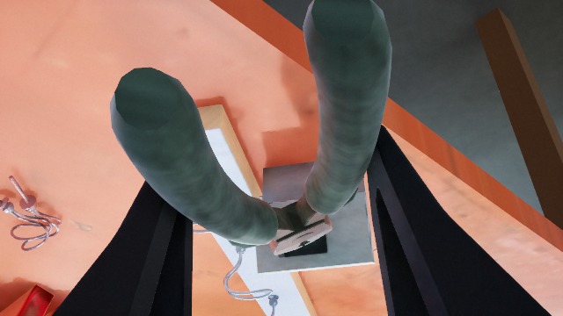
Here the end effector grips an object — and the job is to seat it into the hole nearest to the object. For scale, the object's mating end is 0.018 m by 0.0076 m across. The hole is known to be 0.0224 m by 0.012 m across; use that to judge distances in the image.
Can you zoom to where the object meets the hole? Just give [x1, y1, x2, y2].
[250, 170, 370, 290]
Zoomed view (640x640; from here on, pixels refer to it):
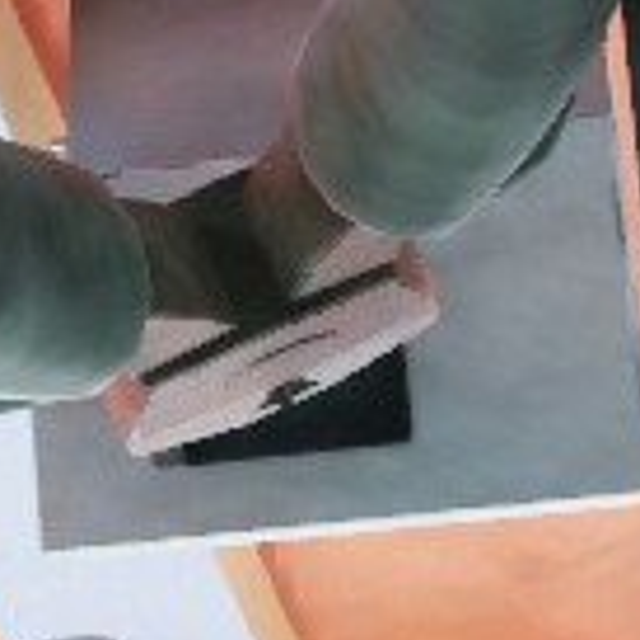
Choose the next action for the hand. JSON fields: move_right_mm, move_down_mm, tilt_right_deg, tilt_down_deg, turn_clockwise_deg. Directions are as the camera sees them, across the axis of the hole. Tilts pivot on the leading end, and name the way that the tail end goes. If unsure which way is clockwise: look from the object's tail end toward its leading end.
{"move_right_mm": -0.4, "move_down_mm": 0.1, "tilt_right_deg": -7, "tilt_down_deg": 4, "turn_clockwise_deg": 19}
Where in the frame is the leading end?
(276, 380)
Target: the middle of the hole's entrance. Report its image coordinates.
(274, 384)
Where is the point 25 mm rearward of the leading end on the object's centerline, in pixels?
(262, 332)
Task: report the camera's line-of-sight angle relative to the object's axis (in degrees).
9
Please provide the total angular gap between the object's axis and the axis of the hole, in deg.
8
